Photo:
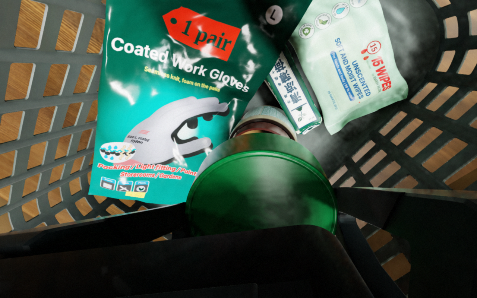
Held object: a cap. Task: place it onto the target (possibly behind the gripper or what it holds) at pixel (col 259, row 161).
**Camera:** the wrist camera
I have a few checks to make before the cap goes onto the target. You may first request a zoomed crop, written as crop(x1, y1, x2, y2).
crop(130, 18, 410, 298)
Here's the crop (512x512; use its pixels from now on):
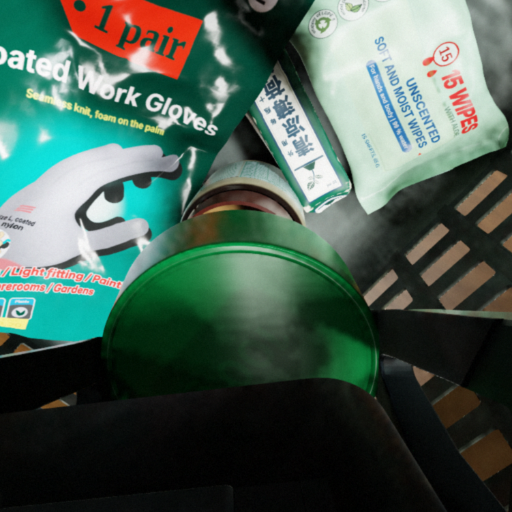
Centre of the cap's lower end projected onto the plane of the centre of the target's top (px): x=253, y=229
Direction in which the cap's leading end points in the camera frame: [0.07, -0.38, 0.92]
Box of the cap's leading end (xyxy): [119, 209, 359, 414]
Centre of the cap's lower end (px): x=236, y=323
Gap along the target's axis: 76.6 mm
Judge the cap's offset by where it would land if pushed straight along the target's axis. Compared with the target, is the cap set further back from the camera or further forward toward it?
Further forward
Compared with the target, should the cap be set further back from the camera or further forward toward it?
Further back
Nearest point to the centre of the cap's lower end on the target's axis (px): x=210, y=368
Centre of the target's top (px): x=236, y=261
